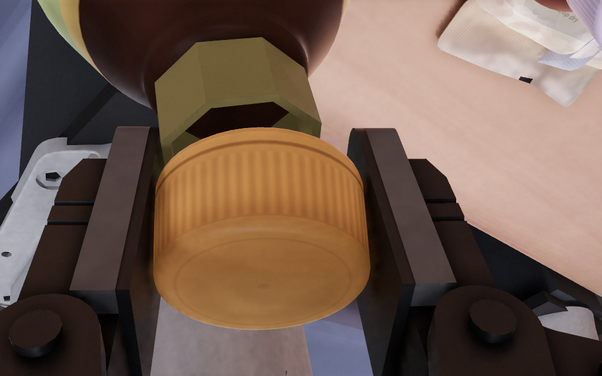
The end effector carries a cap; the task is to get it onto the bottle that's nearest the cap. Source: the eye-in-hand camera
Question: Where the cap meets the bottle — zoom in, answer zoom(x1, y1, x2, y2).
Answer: zoom(120, 56, 440, 376)
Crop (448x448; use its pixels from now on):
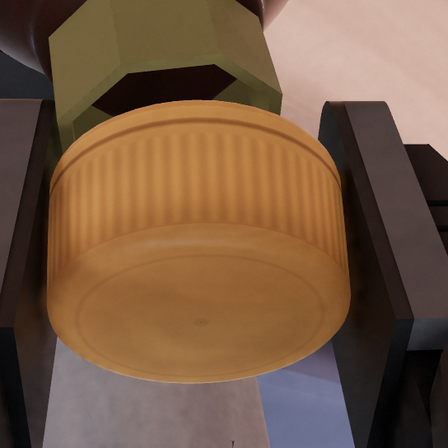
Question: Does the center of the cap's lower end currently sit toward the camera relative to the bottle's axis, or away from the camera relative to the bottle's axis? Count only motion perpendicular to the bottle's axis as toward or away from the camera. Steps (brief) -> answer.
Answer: Leading end at (196, 192), bottle at (173, 138)
Gap along the axis ≈ 6.1 mm
Pushed straight on, it lands at (187, 150)
Its miss has a component of 14.6 px away from the camera
Scale that way ≈ 5.64 px/mm
Offset = 14.6 / 5.64 = 2.6 mm
Answer: Away
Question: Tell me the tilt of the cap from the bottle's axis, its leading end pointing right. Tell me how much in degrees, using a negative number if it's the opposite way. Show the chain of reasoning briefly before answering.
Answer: Leading end at (196, 192)
10 mm back along its center line: (198, 268)
If it were straight, that would be at (212, 267)
The difference has a component of 13.9 px left
At about 9.62 px/mm, that's 13.9 / 9.62 = 1.4 mm
Its back end leans asin(1.4 / 10) = 8° that way, so its leading end points right
Answer: 8
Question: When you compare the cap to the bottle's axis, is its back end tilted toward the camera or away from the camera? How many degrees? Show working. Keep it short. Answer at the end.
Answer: Leading end at (196, 192)
10 mm back along its center line: (198, 268)
If it were straight, that would be at (212, 267)
The difference has a component of 0.8 px toward the camera
At about 5.06 px/mm, that's 0.8 / 5.06 = 0.2 mm
Its back end leans asin(0.2 / 10) = 1° that way, so its leading end points away from the camera
Answer: Toward, 1 deg
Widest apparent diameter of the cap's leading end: 288 px
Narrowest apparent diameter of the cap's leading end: 176 px
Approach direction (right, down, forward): [-0.21, -0.78, 0.59]
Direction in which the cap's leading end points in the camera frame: [-0.06, -0.79, 0.61]
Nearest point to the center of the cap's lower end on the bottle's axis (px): (182, 180)
